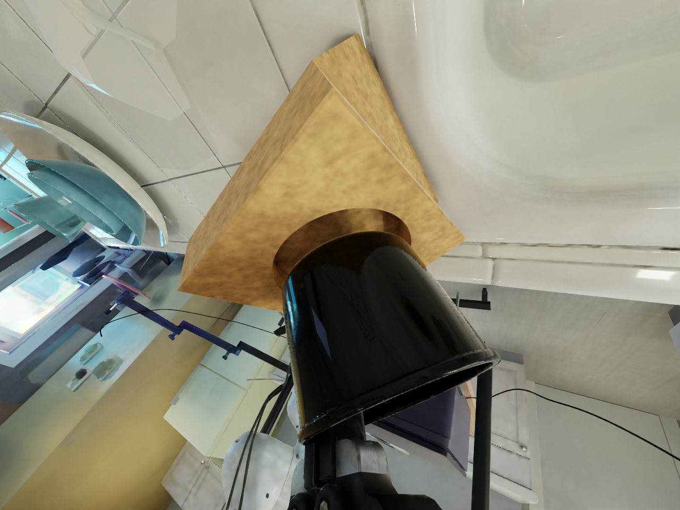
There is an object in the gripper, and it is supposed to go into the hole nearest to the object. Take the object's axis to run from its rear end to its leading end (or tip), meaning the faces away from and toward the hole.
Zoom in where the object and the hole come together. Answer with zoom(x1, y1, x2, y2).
zoom(150, 150, 490, 490)
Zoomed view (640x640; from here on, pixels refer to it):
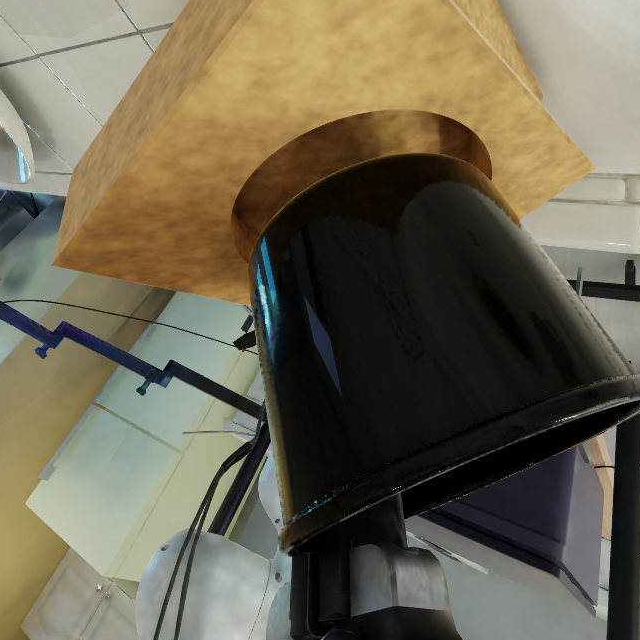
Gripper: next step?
Swing the object's rear end 4° left, pivoting on its leading end. Then guide it straight in.
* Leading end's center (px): [372, 239]
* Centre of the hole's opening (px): [367, 216]
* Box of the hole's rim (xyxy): [230, 110, 492, 286]
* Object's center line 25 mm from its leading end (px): [405, 318]
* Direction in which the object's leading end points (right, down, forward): [-0.31, -0.72, 0.62]
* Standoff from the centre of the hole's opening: 8.0 mm
